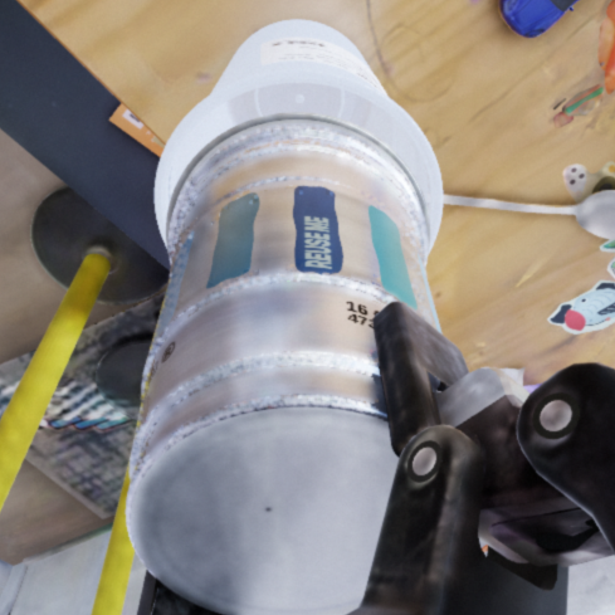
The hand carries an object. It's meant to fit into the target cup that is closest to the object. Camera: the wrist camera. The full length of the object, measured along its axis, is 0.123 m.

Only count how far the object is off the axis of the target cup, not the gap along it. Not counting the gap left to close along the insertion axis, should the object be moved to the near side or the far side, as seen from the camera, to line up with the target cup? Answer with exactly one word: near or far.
far
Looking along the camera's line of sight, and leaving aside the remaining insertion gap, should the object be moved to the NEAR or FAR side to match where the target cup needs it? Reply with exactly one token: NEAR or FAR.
FAR
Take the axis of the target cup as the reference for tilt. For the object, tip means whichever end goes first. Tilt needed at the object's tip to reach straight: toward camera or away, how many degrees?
Toward, 6°
